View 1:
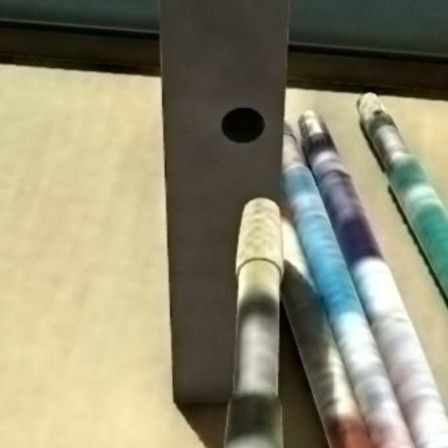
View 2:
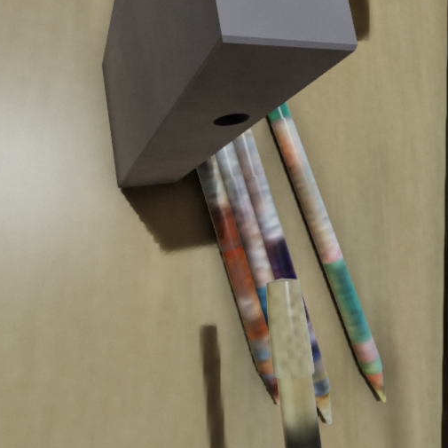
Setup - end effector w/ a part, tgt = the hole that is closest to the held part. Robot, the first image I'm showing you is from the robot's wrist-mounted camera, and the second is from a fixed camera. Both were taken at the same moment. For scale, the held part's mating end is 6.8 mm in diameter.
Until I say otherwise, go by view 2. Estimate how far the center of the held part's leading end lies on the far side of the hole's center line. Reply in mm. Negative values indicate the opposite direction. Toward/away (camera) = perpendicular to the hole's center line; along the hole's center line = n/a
-6.2

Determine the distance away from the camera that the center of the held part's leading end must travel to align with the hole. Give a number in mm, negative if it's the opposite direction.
6.2

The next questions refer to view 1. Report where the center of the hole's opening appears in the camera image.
x=242, y=125

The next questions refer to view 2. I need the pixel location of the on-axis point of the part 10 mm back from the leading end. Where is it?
x=289, y=339

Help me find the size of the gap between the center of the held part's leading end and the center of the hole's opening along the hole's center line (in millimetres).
31.0

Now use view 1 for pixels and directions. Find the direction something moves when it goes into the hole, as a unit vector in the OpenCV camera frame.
[-0.10, -0.77, 0.63]

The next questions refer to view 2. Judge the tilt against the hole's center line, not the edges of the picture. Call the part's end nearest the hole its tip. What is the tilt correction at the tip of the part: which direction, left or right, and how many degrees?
Left, 3°

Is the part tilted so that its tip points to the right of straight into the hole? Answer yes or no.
yes

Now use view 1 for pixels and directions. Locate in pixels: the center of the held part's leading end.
x=261, y=211

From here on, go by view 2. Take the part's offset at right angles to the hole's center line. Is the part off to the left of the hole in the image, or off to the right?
It's off to the right.

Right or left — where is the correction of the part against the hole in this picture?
Left

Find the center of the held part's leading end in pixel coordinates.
x=281, y=278

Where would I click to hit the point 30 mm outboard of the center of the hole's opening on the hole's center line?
x=257, y=272

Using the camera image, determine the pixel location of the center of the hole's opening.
x=231, y=119

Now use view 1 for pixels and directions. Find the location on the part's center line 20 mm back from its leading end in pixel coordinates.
x=258, y=297

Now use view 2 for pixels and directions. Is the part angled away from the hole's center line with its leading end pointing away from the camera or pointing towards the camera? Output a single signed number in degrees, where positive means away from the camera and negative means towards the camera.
5

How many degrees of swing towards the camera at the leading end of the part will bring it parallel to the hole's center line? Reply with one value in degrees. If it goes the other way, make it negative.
5

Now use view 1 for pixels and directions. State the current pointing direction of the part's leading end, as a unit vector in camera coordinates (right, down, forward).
[-0.01, -0.73, 0.69]

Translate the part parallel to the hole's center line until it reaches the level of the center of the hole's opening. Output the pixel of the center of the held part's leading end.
x=249, y=88

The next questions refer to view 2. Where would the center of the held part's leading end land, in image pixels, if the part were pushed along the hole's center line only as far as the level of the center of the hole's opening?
x=251, y=106

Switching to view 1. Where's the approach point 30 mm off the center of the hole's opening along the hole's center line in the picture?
x=254, y=244
